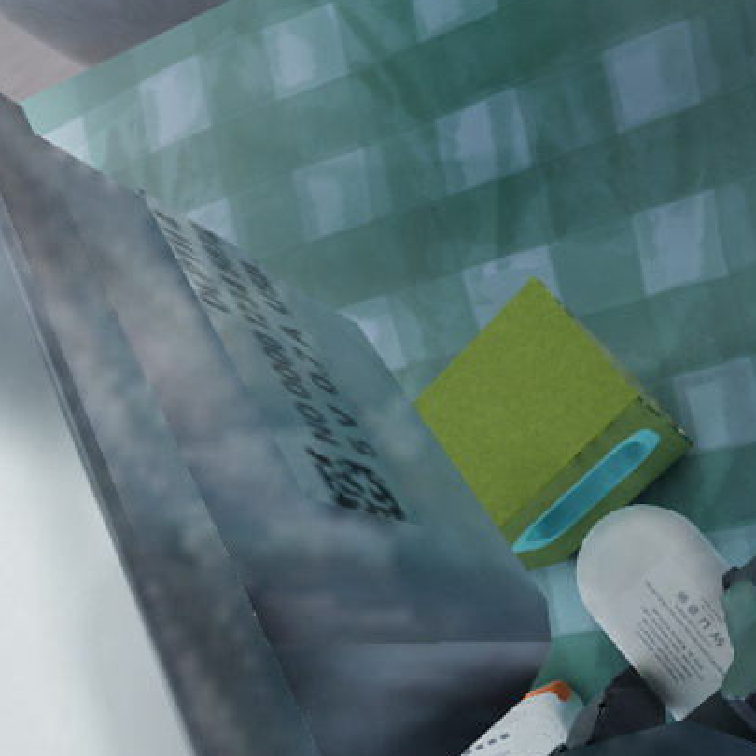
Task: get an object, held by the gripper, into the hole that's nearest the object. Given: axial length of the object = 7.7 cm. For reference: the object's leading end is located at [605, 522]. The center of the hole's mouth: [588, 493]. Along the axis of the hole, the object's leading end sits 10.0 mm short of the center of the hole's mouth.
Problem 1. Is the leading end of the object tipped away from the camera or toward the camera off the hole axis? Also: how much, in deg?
Away, 5 degrees

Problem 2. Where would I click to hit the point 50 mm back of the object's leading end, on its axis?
[720, 659]

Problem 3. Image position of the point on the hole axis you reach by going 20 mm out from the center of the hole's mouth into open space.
[632, 546]

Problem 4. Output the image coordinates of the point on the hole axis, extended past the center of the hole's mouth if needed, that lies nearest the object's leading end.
[610, 519]

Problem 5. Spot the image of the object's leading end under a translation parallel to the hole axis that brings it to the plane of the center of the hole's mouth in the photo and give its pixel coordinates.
[583, 496]

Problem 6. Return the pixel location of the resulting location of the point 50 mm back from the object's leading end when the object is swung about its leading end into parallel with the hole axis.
[719, 658]

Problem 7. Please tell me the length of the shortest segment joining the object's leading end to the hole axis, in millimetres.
2.4 mm
